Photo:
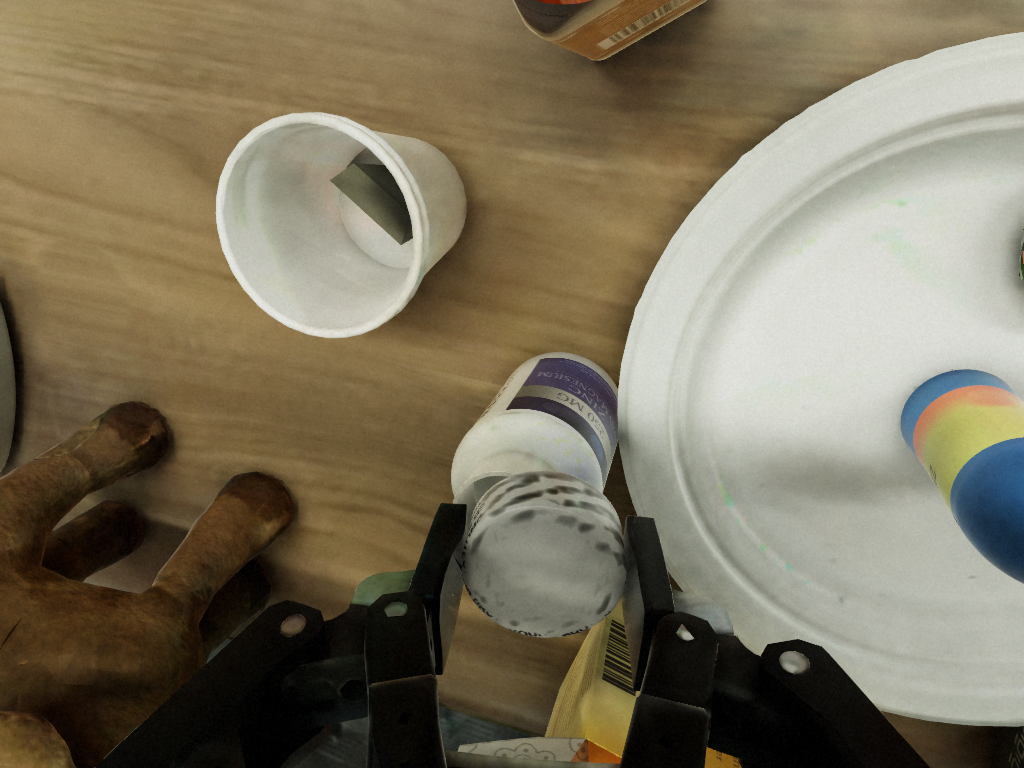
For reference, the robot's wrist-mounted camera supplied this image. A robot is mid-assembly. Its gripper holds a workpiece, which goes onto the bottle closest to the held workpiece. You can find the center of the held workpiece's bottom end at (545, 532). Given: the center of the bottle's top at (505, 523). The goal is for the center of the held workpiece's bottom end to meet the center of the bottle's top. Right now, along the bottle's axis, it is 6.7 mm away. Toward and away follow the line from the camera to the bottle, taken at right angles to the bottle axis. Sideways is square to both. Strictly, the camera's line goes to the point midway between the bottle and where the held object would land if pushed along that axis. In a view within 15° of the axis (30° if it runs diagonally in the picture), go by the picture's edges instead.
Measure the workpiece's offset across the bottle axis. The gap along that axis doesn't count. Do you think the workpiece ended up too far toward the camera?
Yes

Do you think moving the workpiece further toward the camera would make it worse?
Yes

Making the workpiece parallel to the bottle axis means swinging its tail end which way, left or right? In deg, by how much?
9.7 degrees left

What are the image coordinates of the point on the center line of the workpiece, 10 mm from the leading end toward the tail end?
(543, 556)

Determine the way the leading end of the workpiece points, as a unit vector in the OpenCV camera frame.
[0.09, -0.38, 0.92]

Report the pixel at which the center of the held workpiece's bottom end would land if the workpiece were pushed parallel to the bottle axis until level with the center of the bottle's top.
(551, 519)

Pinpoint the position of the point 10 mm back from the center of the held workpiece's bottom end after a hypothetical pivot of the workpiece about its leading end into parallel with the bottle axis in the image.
(536, 554)
